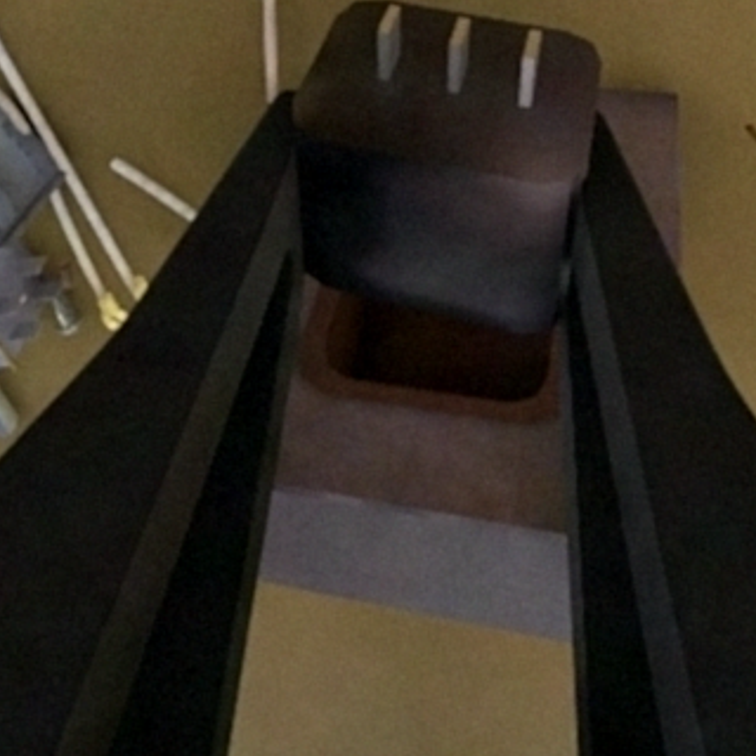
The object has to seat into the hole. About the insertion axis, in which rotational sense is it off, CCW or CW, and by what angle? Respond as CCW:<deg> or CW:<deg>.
CW:2.7
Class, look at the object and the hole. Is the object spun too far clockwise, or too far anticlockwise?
clockwise
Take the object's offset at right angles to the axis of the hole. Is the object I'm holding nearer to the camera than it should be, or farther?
It's nearer than it should be.
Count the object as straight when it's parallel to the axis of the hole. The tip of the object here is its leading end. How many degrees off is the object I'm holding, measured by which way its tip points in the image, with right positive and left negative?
-5.6°
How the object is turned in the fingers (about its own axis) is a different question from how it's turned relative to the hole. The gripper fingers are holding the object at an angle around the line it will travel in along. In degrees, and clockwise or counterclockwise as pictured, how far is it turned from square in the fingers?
10.5 degrees, clockwise
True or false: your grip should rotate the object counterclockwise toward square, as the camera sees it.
True
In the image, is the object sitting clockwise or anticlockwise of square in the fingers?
clockwise
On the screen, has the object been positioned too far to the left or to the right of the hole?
It has been positioned too far to the right.
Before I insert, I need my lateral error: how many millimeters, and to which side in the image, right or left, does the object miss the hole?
1 mm, right
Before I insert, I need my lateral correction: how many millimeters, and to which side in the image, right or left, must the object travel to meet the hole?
1 mm, left
